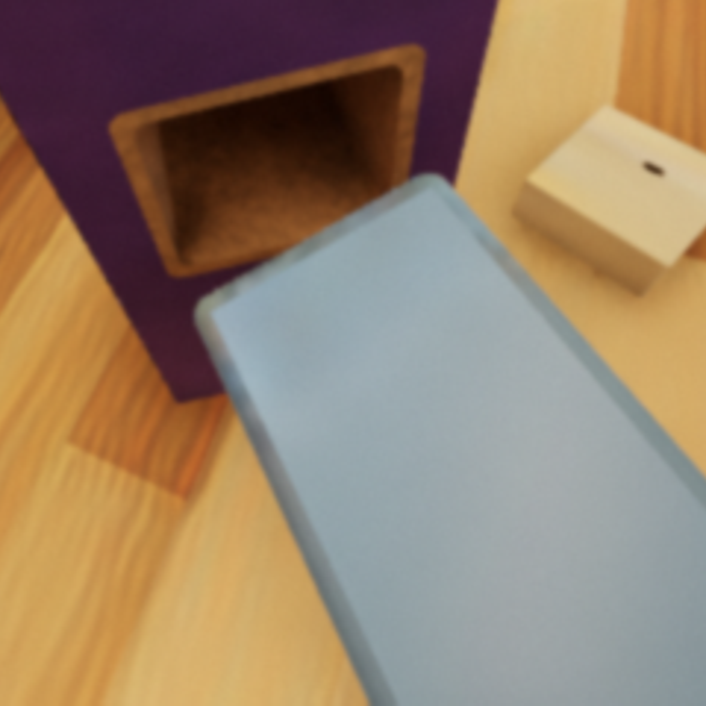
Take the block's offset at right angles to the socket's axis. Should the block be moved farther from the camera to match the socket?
No
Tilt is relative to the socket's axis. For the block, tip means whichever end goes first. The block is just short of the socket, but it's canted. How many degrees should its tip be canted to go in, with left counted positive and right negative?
-13°
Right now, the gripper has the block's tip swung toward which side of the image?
Left
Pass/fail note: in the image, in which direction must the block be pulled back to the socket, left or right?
Left
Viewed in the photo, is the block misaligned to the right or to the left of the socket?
Right
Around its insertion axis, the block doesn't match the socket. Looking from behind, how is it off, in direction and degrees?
Counter-clockwise by 10°
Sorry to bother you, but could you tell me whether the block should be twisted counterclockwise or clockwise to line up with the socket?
Clockwise
